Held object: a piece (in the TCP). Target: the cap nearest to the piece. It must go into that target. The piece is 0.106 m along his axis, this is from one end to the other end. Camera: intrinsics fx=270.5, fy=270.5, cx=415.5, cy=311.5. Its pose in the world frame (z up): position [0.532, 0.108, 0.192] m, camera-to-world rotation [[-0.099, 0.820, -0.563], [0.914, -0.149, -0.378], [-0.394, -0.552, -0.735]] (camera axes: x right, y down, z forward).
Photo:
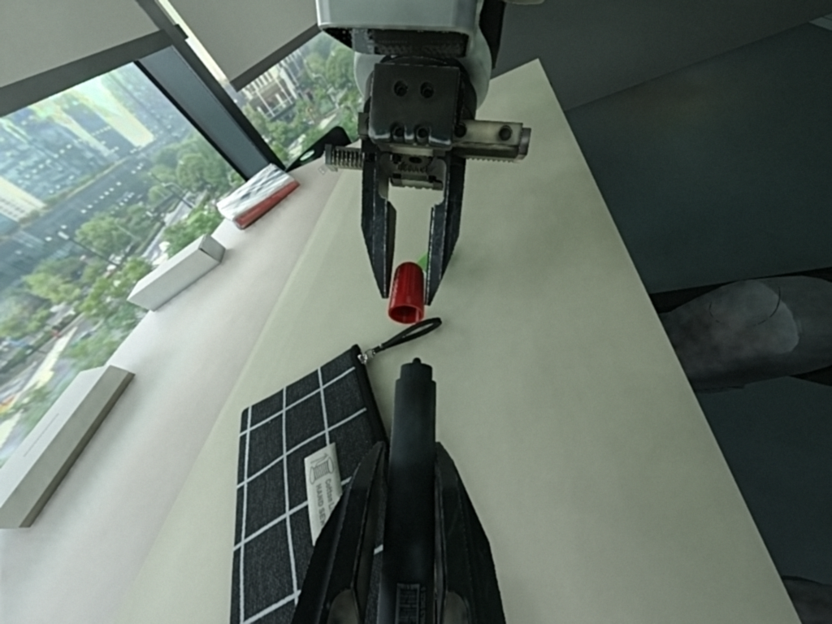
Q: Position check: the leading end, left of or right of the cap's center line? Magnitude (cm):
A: Right, 0.69 cm

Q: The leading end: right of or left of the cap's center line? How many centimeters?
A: Right, 0.69 cm

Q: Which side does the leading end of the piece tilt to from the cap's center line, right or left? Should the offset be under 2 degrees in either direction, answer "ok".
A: ok

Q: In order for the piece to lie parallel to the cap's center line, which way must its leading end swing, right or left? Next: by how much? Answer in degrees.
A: Right, 1 degree

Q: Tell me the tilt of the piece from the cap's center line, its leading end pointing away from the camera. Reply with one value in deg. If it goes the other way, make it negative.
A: -5

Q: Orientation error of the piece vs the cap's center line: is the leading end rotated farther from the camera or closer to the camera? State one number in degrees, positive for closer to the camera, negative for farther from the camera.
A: 5

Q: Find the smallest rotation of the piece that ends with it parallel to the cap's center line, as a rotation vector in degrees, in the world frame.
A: [0, -4, 2]

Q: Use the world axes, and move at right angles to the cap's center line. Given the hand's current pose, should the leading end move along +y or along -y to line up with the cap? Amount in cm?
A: -y, 0.61 cm
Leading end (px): (416, 357)
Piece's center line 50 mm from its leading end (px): (411, 479)
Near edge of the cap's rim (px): (406, 305)
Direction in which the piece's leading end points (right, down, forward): [0.04, -0.87, 0.50]
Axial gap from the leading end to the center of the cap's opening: 2.43 cm
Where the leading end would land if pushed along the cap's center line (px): (418, 315)
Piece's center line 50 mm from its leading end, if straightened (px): (410, 479)
